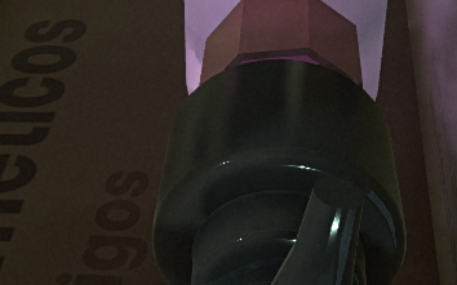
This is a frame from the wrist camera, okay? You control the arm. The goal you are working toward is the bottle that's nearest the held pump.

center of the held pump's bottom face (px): (279, 153)
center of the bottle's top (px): (282, 120)
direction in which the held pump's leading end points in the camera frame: [0.02, -0.51, 0.86]

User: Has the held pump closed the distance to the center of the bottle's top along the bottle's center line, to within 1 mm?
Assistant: no
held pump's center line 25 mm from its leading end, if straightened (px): (277, 269)
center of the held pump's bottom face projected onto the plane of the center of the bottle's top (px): (280, 111)

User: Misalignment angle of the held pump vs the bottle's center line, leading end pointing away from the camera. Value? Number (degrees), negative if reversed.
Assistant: 0

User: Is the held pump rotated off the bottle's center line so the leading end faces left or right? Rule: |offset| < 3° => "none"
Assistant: none

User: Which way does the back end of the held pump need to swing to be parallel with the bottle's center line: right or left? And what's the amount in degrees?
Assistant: 0°

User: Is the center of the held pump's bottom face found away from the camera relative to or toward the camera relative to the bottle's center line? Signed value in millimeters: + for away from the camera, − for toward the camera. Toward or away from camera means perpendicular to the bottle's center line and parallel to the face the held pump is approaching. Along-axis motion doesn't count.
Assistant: -2

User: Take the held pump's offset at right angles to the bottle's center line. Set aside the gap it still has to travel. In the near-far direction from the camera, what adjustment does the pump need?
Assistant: Move it farther from the camera.

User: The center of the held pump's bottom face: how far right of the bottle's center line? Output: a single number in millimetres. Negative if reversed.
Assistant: 0
